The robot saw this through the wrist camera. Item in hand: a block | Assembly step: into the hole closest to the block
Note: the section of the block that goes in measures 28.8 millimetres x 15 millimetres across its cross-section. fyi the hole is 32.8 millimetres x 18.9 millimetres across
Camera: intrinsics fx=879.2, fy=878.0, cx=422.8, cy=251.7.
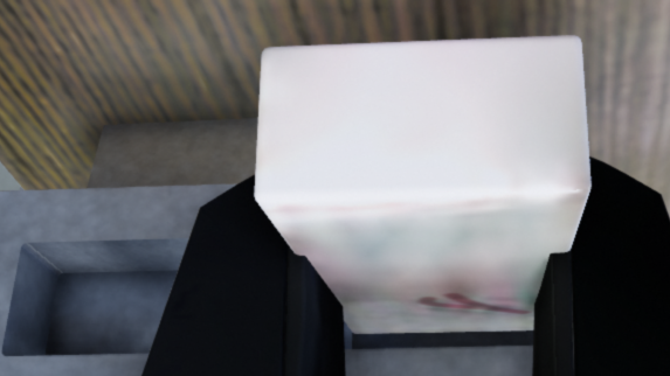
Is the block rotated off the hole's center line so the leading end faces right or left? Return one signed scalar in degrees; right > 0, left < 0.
1

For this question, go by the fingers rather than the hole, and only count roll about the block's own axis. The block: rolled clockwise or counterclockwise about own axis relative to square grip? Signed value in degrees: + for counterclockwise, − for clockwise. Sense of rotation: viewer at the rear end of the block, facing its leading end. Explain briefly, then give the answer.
Across its leading end, its midline runs from [352, 286] to [542, 282]
Square in the fingers, that would run from [352, 285] to [542, 283]
So it's rolled about 1° counterclockwise
Final answer: 1

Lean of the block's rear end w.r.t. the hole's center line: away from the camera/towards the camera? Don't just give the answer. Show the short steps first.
Leading end at [447, 284]
50 mm back along its center line: [427, 156]
If it were straight, that would be at [430, 107]
The difference has a component of 47.3 px towards the camera
At about 8.87 px/mm, that's 47.3 / 8.87 = 5.3 mm
Its rear end leans asin(5.3 / 50) = 6° that way, so its leading end points away from the camera
Final answer: Towards

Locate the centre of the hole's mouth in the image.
[447, 287]

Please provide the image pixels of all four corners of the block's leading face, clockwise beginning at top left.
[353, 239], [540, 235], [545, 331], [351, 335]

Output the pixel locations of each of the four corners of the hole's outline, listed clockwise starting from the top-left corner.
[343, 233], [552, 228], [559, 344], [339, 349]

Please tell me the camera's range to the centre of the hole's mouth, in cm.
13.4 cm

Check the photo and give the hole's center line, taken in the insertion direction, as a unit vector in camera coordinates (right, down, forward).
[0.06, 0.39, 0.92]

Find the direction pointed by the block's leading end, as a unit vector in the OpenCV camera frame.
[0.06, 0.28, 0.96]

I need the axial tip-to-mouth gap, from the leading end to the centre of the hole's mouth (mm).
1.3

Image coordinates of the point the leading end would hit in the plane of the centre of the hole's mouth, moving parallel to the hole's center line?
[447, 287]
